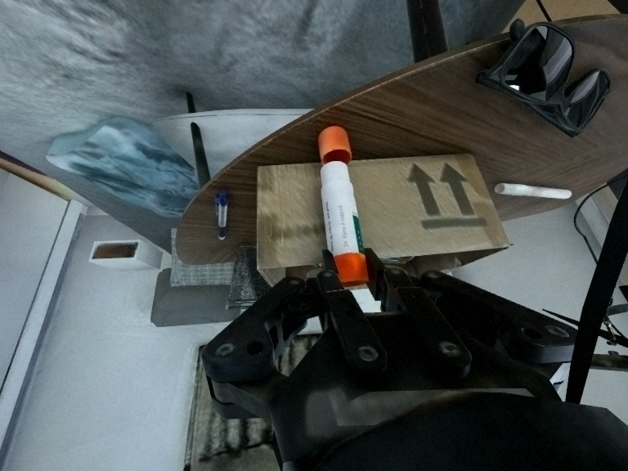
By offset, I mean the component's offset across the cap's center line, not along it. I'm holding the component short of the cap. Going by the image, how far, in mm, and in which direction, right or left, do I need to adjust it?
3.6 mm, right

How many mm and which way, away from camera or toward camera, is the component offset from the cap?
5.4 mm away from the camera.

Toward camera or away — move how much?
5.4 mm toward the camera.
